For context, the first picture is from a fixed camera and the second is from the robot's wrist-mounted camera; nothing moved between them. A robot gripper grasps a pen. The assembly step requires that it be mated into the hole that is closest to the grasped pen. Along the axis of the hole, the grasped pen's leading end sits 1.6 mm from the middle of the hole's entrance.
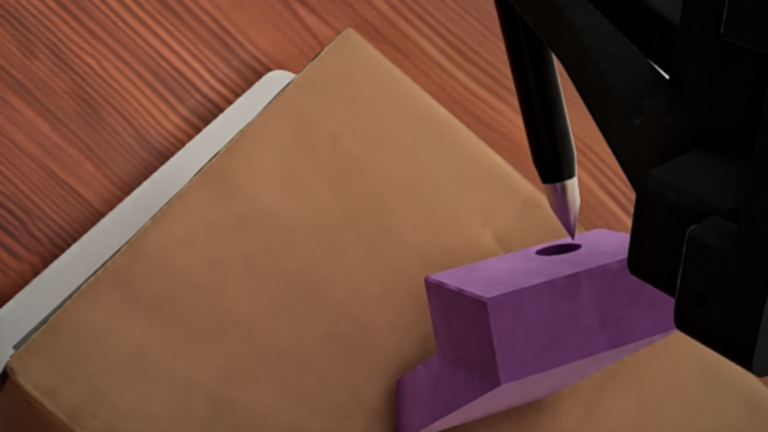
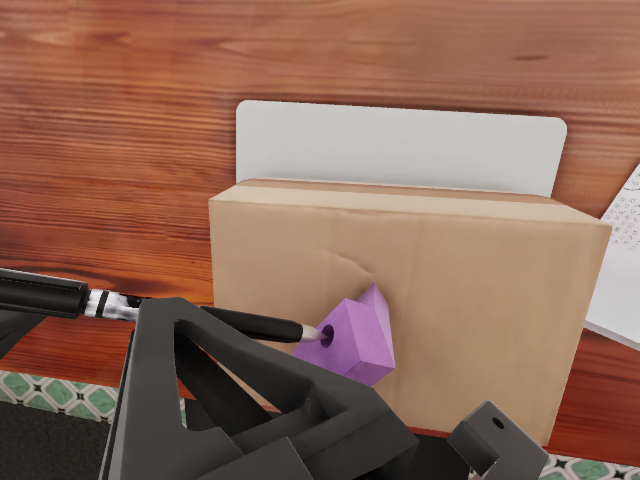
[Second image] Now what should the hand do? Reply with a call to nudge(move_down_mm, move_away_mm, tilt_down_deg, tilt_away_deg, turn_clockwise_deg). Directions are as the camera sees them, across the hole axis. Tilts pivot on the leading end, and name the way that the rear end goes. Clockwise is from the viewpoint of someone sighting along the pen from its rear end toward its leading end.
nudge(-0.3, 3.8, -5, -3, 0)
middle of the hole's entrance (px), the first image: (558, 249)
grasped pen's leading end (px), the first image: (573, 241)
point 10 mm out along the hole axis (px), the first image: (551, 207)
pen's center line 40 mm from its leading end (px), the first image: (533, 70)
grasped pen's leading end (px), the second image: (328, 337)
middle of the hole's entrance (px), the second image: (327, 336)
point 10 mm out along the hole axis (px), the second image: (308, 331)
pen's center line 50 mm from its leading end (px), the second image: (217, 321)
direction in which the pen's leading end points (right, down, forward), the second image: [0.87, 0.25, 0.44]
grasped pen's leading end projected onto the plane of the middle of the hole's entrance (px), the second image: (331, 337)
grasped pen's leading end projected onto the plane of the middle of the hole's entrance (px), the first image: (574, 248)
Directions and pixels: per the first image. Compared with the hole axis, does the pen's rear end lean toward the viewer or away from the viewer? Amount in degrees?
toward, 4°
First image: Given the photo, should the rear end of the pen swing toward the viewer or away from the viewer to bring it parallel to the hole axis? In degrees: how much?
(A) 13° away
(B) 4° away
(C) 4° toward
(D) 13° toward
B
